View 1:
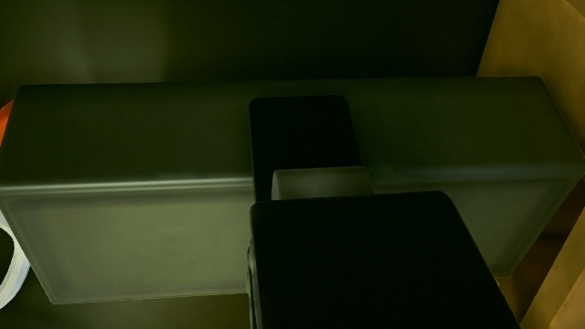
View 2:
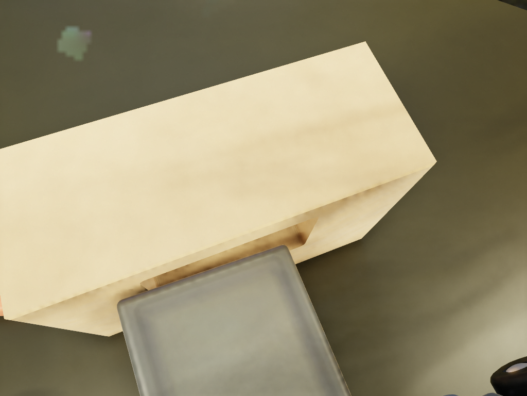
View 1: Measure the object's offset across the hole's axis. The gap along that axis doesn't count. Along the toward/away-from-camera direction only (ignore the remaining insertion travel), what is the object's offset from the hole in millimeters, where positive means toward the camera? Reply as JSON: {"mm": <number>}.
{"mm": 5}
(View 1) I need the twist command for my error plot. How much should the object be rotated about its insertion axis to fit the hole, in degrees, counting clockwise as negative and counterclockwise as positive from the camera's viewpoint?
9°
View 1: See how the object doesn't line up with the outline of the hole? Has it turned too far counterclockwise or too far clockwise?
clockwise
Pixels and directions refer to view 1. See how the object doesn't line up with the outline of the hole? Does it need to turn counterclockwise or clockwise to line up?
counterclockwise
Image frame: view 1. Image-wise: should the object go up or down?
Down
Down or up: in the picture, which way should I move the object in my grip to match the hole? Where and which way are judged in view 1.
down
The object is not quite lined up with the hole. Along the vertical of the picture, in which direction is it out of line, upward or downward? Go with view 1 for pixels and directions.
Upward
